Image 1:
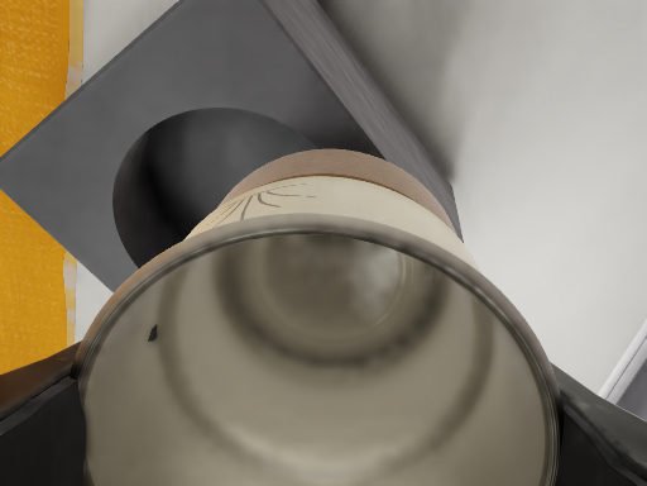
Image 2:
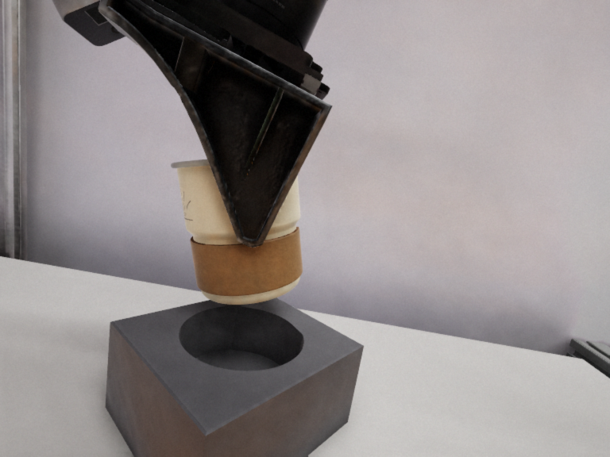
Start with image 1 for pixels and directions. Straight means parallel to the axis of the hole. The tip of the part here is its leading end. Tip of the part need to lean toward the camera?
Yes
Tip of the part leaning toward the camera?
No
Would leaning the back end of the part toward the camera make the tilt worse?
Yes
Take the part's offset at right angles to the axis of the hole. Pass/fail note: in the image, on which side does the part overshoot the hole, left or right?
Right
